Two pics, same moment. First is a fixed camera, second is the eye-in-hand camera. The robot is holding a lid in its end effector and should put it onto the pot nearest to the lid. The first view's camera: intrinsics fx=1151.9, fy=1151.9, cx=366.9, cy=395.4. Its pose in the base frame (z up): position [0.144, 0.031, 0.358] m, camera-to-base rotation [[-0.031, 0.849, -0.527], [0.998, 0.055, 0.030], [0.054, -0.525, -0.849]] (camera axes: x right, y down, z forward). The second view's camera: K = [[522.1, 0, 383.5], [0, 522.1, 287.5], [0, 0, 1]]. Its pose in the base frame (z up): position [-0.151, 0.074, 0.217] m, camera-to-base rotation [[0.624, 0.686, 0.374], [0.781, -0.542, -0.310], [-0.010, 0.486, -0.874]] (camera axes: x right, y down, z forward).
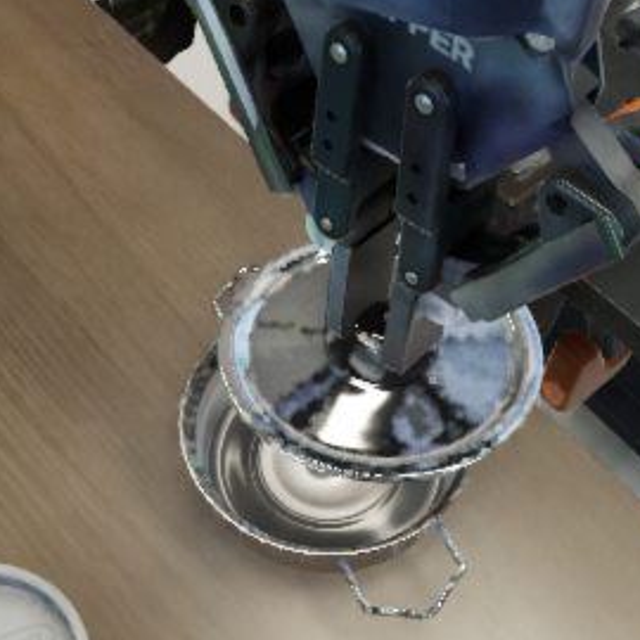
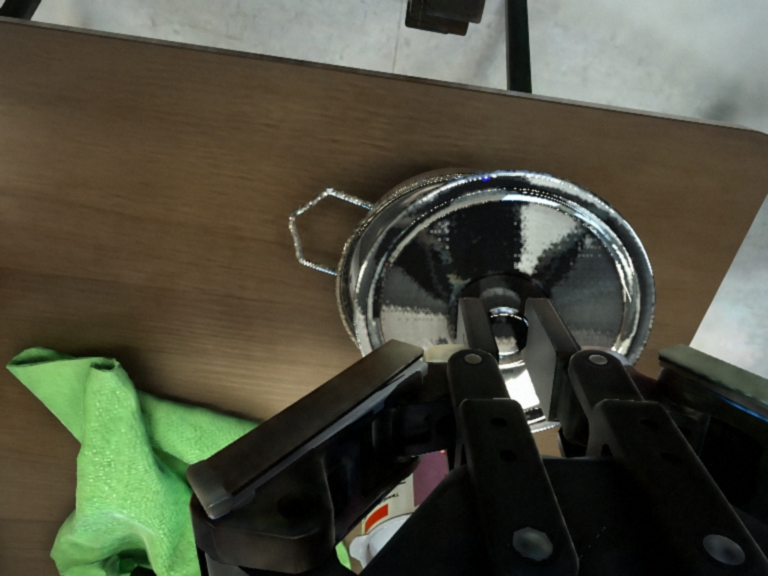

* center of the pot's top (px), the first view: (330, 416)
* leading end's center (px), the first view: (380, 349)
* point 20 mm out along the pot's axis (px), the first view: (332, 384)
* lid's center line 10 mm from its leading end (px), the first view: (382, 328)
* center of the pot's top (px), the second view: (457, 292)
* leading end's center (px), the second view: (498, 316)
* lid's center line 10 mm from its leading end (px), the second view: (502, 330)
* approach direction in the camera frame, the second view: [0.01, -0.49, 0.87]
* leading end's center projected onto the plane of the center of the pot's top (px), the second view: (482, 267)
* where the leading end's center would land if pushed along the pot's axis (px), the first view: (373, 410)

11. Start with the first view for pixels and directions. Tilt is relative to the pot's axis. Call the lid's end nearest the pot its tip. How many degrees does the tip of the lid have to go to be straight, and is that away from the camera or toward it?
6.3°, away from the camera

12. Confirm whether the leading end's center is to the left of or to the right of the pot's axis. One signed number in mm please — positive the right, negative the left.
+14

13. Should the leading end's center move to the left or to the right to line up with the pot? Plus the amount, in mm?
left, 14 mm

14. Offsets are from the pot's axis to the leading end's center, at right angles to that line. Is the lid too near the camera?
No

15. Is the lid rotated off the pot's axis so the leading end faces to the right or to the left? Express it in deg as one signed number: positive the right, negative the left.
+0.5
